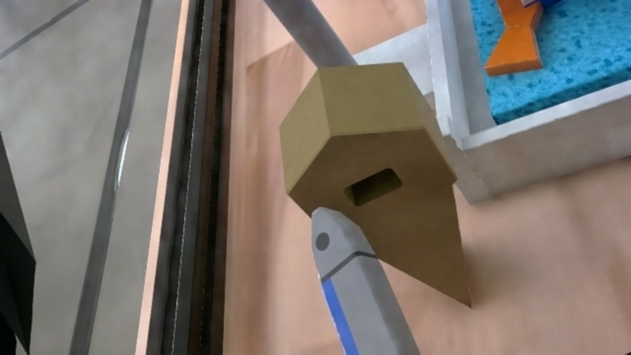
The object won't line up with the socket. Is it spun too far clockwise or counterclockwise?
It's spun 17.8° too far counterclockwise.
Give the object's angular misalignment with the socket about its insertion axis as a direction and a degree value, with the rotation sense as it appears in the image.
anticlockwise 17.8 deg
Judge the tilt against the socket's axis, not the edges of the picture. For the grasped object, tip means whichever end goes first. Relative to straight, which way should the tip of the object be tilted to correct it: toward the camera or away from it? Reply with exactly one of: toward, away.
away
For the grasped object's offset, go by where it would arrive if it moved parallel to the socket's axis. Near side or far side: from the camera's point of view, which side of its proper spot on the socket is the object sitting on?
Near side
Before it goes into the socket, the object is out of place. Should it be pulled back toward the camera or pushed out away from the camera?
Pushed out
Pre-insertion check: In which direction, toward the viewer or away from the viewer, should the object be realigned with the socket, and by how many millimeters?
Away from the viewer, 3.9 mm
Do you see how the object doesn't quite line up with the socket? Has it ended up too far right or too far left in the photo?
It's ended up too far left.
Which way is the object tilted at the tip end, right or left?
Left
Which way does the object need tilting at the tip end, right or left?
Right
